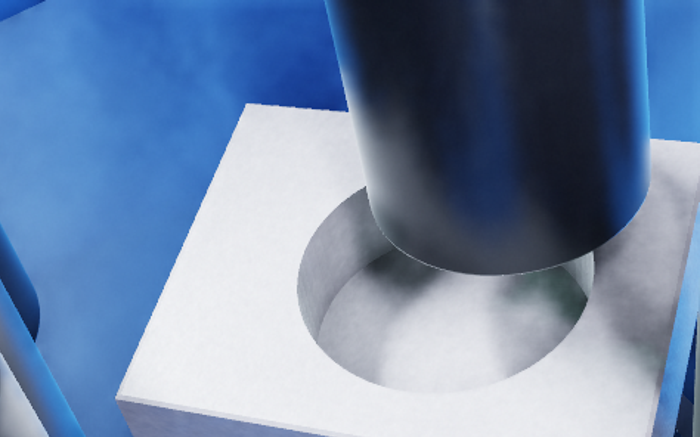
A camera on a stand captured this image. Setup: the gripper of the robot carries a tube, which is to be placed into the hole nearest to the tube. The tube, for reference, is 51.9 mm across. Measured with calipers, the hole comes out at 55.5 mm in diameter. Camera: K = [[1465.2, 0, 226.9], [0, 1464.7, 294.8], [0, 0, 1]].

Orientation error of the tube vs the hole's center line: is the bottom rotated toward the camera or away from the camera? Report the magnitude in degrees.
Toward, 7°
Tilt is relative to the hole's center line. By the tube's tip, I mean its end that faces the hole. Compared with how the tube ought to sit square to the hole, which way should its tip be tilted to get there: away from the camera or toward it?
Away from the camera
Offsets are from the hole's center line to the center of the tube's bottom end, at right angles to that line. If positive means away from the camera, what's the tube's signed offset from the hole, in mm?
+12 mm
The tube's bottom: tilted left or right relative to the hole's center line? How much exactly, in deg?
Right, 1°
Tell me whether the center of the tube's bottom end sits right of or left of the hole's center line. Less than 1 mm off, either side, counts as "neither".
Right
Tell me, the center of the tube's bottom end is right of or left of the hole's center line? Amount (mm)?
Right, 14 mm
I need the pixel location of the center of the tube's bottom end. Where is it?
(507, 181)
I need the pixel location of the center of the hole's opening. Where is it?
(442, 271)
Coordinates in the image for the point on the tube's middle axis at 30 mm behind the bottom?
(490, 51)
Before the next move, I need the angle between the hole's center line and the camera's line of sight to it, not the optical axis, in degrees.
39°
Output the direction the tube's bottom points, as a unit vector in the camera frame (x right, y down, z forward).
[0.23, 0.70, 0.68]
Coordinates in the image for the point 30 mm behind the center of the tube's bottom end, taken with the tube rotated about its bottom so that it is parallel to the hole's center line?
(495, 64)
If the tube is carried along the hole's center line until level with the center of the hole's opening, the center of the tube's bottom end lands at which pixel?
(511, 210)
